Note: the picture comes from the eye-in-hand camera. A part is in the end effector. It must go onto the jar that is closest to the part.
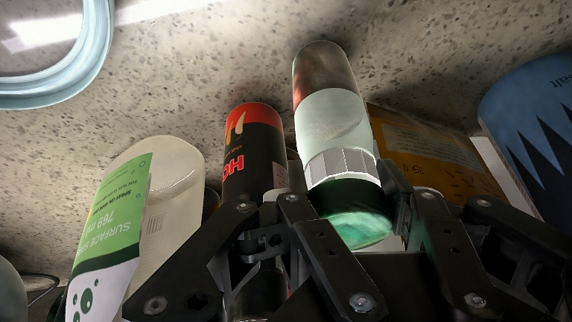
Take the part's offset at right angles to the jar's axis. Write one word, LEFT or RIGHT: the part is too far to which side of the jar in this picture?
LEFT

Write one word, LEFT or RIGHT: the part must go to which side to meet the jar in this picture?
RIGHT

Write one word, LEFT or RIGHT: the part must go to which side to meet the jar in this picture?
RIGHT

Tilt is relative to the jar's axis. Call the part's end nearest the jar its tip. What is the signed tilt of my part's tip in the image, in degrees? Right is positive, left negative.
2°

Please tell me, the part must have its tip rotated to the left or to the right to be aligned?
To the left.

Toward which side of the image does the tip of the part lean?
Right

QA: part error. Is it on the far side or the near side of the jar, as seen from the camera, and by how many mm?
Far side, 2.6 mm

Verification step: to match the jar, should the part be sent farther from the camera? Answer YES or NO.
NO

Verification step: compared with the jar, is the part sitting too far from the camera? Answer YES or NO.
YES
